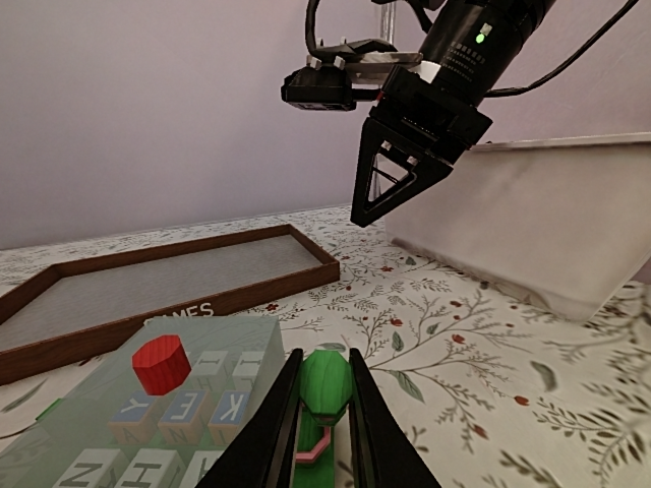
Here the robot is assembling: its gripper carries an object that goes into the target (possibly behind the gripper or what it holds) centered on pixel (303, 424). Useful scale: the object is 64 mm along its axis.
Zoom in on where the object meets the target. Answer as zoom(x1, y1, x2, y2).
zoom(140, 208, 420, 488)
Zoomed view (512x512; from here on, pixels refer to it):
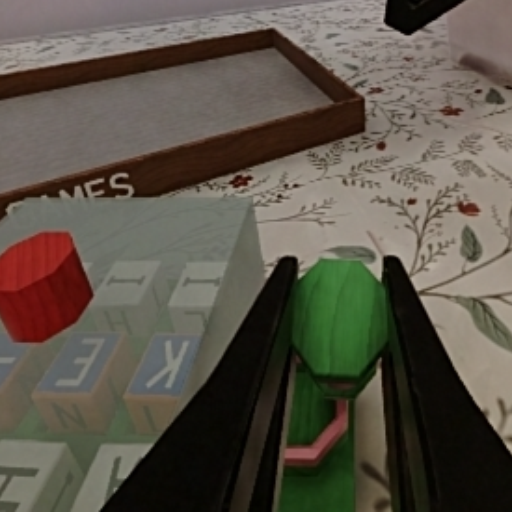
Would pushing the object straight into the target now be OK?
No. Swing the object's top 2 deg right and 25 deg farther from the camera, pivoting on its lower end. Shift the object 15.3 mm left and 2.6 mm closer to the camera. Then guide it straight in.
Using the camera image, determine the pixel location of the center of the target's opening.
[298, 395]
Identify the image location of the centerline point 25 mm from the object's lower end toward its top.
[340, 343]
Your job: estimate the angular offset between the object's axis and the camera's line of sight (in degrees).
7
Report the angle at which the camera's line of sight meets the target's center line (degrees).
29
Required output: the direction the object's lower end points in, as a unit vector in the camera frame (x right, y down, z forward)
[0.02, 0.69, 0.73]
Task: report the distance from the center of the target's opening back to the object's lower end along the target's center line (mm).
11.4
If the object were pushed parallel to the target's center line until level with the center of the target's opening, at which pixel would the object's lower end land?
[343, 377]
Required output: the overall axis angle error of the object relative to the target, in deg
25
